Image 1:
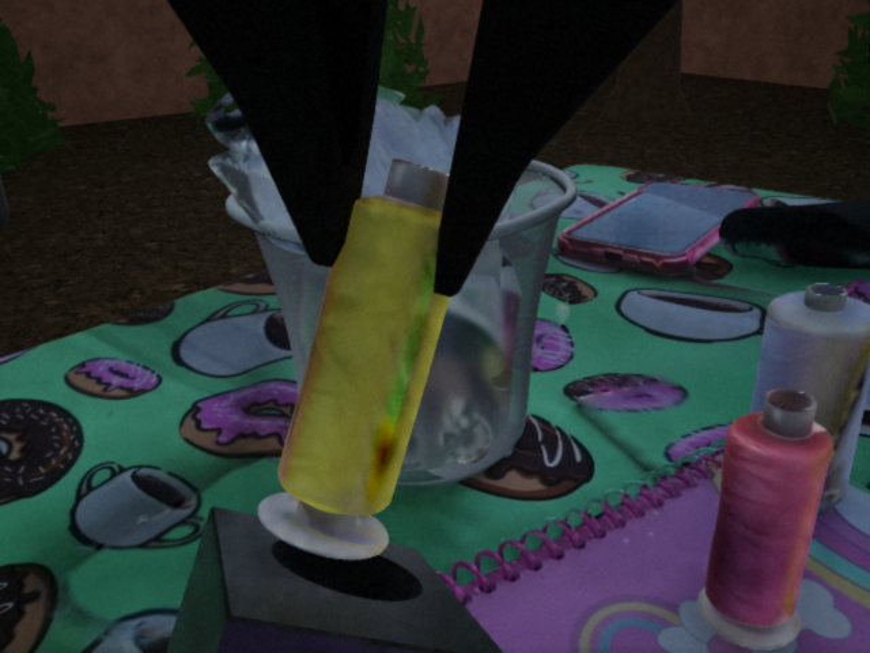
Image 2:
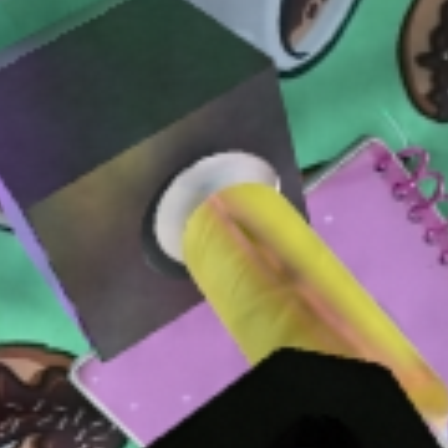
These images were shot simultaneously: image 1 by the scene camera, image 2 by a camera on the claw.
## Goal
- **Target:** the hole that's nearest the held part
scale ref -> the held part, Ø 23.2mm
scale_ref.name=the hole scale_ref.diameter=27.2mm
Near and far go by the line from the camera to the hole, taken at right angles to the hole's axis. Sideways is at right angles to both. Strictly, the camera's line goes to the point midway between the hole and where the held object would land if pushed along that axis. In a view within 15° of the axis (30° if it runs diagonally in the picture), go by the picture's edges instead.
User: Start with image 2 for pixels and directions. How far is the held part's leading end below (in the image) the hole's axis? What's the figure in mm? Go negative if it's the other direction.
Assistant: -2
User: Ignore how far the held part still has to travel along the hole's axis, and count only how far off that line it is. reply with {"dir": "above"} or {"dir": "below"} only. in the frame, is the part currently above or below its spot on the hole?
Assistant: {"dir": "above"}
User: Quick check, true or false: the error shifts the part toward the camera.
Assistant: True
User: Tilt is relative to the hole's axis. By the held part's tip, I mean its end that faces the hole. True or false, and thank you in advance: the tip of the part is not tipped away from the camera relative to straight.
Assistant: False
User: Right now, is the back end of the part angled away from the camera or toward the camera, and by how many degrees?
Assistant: Toward the camera, 5.7 degrees
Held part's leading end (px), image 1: (323, 527)
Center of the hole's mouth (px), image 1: (347, 567)
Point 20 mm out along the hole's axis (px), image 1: (381, 456)
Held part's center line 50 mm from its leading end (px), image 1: (402, 246)
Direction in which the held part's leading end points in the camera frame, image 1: [-0.28, 0.95, 0.13]
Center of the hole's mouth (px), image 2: (207, 216)
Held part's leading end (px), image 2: (217, 209)
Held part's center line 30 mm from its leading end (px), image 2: (300, 319)
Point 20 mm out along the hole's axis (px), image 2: (271, 280)
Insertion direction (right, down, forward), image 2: [-0.49, -0.43, 0.76]
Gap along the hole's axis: 6 mm
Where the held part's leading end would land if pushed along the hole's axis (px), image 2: (199, 191)
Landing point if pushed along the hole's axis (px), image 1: (313, 560)
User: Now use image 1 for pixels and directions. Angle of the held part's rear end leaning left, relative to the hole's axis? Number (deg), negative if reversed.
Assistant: 1.0
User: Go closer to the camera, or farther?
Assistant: Farther.
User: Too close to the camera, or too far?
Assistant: Too close.
